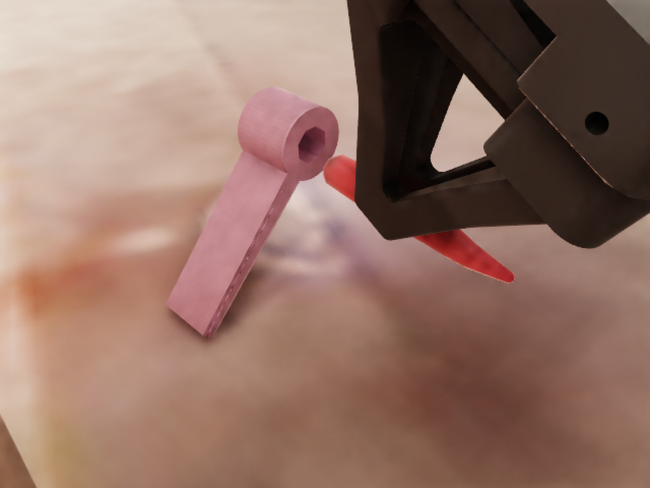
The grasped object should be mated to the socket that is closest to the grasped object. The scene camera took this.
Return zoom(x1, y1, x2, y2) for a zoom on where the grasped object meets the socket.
zoom(260, 90, 380, 210)
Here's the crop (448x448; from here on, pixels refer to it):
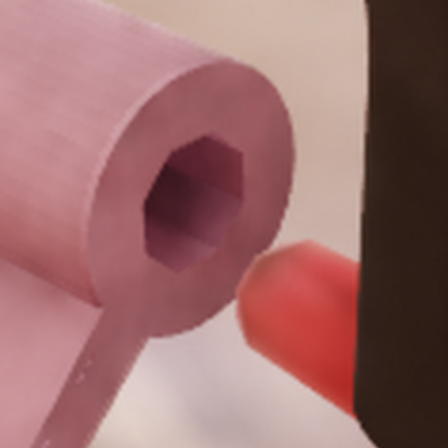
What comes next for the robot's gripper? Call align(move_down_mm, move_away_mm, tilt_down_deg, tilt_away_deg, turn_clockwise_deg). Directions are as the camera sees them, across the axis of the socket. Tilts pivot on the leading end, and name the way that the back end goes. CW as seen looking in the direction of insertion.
align(-2.9, -2.7, -5, -6, 0)
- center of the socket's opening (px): (194, 202)
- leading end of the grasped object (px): (249, 273)
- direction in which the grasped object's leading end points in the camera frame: [-0.72, -0.51, 0.48]
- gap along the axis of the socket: 5.4 mm
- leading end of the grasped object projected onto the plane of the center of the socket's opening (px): (198, 248)
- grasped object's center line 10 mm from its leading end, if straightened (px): (347, 321)
